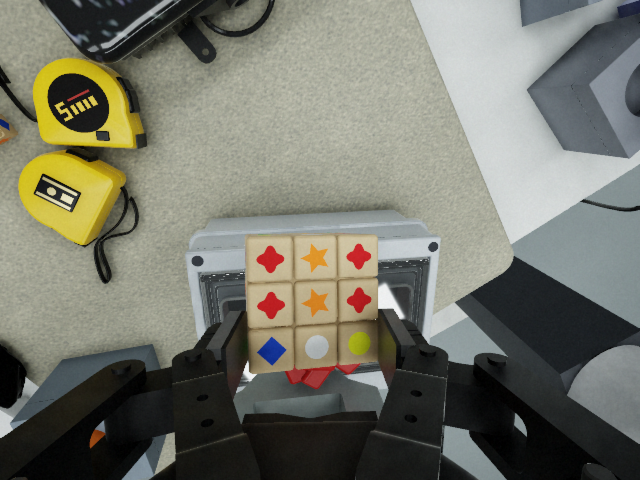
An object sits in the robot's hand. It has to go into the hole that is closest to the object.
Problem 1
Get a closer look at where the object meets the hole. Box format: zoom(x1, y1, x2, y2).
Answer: zoom(150, 100, 530, 480)
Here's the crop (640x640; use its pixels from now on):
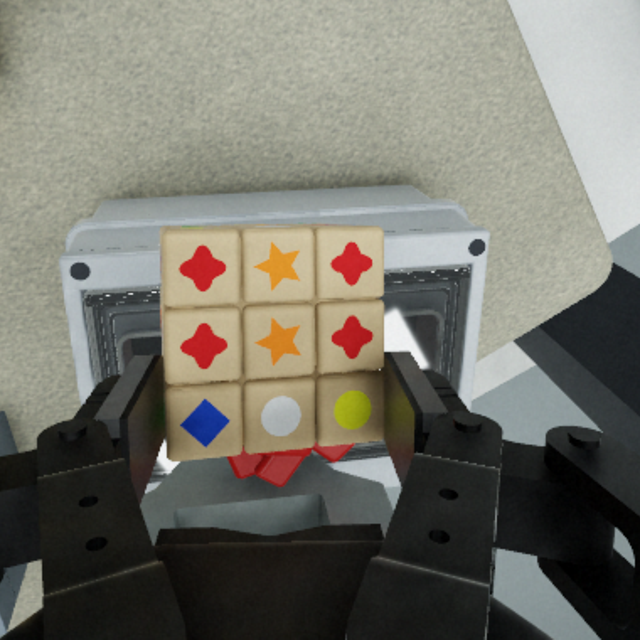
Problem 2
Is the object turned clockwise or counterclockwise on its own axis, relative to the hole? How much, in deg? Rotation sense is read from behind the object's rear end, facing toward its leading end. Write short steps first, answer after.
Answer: Across its leading end, its midline runs from (164, 425) to (351, 408)
Matched to the hole, that would run from (164, 422) to (353, 411)
So it's rolled about 5° counterclockwise
Answer: 5° counterclockwise
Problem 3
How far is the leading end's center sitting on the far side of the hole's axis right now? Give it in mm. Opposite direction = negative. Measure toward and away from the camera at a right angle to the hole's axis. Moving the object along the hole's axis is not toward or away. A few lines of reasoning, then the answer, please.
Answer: Leading end at (261, 416), hole at (256, 564)
Gap along the axis ≈ 62.7 mm
Pushed straight in, it lands at (264, 581)
Its miss has a component of 17.5 px to the near side
Scale that way ≈ 2.71 px/mm
Offset = 17.5 / 2.71 = 6.5 mm
Answer: -6.5
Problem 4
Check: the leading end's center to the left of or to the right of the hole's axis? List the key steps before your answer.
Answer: Leading end at (261, 416), hole at (256, 564)
Gap along the axis ≈ 62.7 mm
Pushed straight in, it lands at (264, 581)
Its miss has a component of 8.3 px right
Scale that way ≈ 3.11 px/mm
Offset = 8.3 / 3.11 = 2.7 mm
Answer: right
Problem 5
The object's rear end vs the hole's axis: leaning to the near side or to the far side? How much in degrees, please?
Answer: 18° to the far side
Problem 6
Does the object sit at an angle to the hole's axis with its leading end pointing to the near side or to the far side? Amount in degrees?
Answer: 18° to the near side
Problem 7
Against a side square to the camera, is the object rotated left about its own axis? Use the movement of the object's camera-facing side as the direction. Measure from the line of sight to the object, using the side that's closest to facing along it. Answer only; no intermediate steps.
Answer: no
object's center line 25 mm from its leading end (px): (260, 328)
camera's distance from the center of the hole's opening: 22.2 cm
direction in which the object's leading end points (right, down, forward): [0.01, 1.00, 0.04]
